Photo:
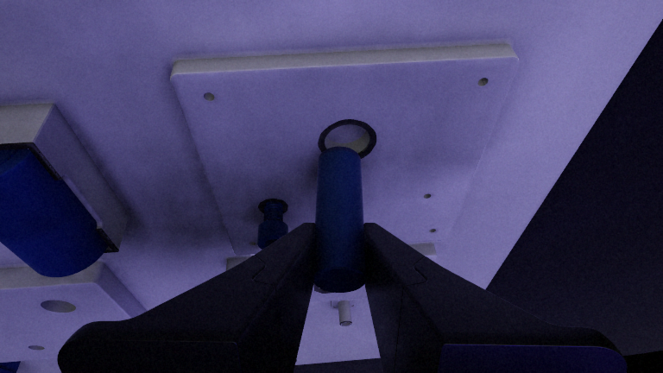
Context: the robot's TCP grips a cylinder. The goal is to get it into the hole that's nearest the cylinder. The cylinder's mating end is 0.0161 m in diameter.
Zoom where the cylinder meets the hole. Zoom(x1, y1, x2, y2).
zoom(220, 40, 470, 290)
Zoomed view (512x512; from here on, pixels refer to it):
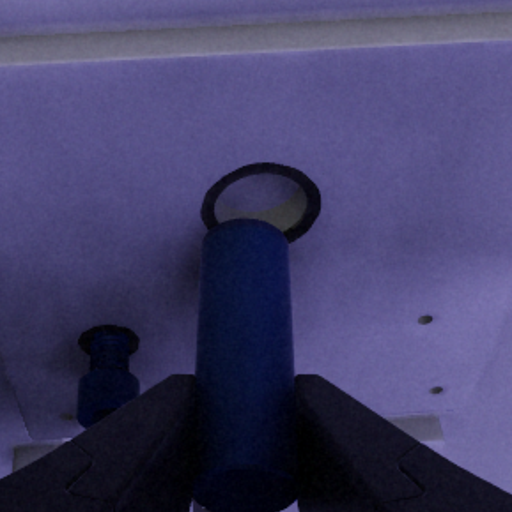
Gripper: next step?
Tilt the cylinder's tail end 5.4° right, pivoting on its leading end. Shift the cylinder 4 mm right and 5 mm to the near side. Then guide it straight in.
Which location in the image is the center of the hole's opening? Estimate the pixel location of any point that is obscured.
(260, 208)
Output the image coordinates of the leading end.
(244, 247)
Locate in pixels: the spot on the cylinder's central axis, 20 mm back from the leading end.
(244, 333)
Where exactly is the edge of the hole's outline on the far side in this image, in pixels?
(264, 240)
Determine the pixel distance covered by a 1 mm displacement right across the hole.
5.5
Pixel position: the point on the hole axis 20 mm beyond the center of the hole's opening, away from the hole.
(273, 292)
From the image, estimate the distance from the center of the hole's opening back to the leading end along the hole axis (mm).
5 mm
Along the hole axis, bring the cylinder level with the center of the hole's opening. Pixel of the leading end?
(242, 229)
